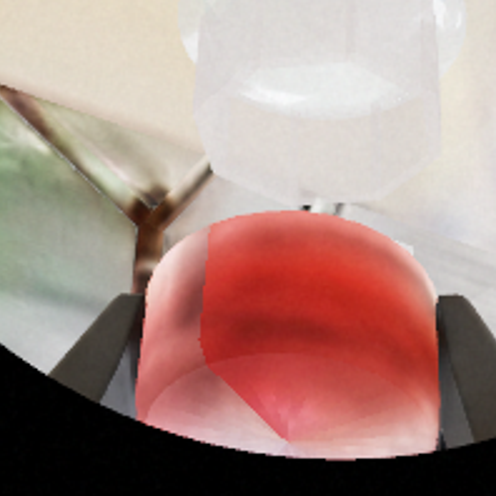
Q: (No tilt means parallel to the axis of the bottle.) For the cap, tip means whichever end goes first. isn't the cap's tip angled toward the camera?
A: no
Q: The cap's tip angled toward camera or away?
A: away
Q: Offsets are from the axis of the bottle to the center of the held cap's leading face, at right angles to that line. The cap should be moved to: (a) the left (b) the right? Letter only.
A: b
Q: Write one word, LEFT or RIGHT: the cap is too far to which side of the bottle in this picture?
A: LEFT
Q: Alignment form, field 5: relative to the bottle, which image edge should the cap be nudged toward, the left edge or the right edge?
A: Right edge
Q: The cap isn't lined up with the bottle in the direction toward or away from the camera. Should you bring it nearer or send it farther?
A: Nearer
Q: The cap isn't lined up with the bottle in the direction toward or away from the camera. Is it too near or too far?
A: Too far
